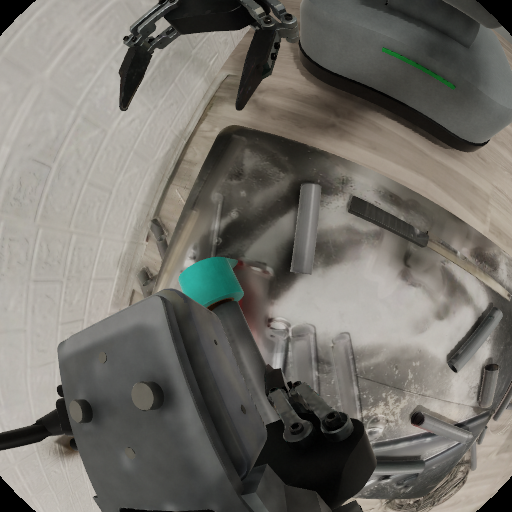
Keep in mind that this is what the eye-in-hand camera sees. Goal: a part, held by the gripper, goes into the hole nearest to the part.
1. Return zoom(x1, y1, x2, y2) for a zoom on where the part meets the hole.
zoom(160, 280, 290, 410)
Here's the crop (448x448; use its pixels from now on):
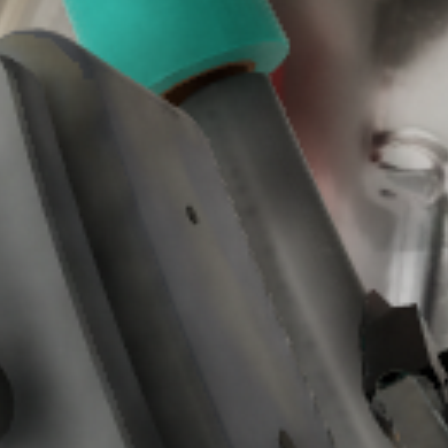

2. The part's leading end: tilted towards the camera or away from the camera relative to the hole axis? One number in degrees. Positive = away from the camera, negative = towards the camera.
+6

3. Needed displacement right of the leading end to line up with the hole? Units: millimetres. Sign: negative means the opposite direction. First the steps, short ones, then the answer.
Leading end at (224,96), hole at (202,88)
Gap along the axis ≈ 4.1 mm
Pushed straight in, it lands at (217,81)
Its miss has a component of 17.2 px right
Scale that way ≈ 4.01 px/mm
Offset = 17.2 / 4.01 = 4.3 mm
=> -4.3

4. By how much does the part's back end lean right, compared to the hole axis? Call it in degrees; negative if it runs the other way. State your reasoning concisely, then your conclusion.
Leading end at (224,96)
50 mm back along its center line: (304,283)
If it were straight, that would be at (314,279)
The difference has a component of 11.1 px left
At about 4.3 px/mm, that's 11.1 / 4.3 = 2.6 mm
Its back end leans asin(2.6 / 50) = 3° that way, so its leading end points right
=> -3
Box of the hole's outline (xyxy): [155, 64, 247, 111]
